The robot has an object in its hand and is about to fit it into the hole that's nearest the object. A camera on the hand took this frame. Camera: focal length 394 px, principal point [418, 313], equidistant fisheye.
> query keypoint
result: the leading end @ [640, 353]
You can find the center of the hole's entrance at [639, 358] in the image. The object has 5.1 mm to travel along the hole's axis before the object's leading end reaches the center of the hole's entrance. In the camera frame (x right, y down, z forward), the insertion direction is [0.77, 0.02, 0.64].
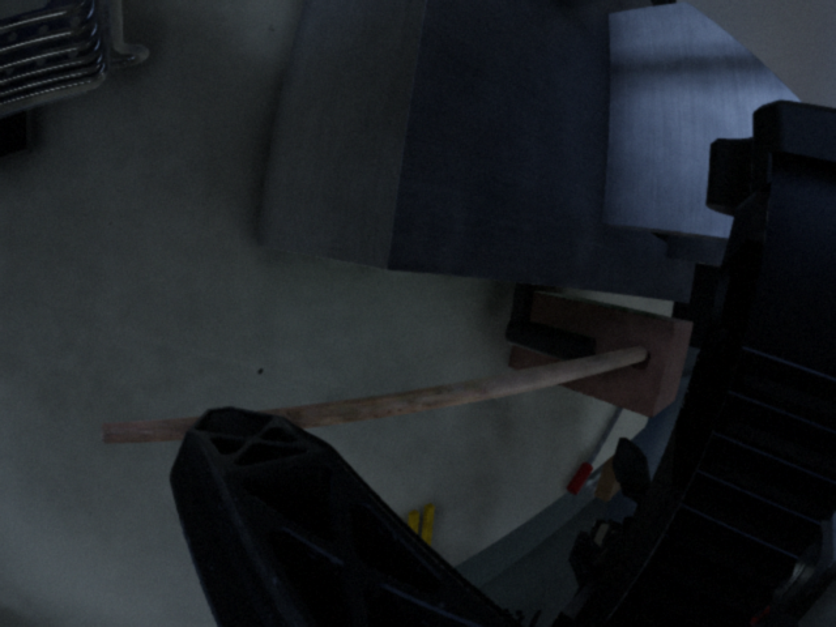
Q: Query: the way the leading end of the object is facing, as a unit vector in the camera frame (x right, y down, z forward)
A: [0.82, -0.01, 0.57]

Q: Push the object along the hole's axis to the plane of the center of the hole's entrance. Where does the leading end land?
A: [643, 352]

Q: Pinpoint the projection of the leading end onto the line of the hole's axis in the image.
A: [637, 359]

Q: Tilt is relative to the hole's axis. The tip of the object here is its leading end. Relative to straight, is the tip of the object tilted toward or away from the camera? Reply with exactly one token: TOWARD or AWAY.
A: TOWARD

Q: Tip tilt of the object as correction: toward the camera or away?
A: As correction, the tip should be tilted 5° away from the camera.

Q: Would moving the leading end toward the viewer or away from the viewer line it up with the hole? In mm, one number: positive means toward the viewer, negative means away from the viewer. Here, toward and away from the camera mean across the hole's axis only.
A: -2.9

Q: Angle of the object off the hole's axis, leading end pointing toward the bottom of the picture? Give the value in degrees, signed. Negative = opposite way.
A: 0
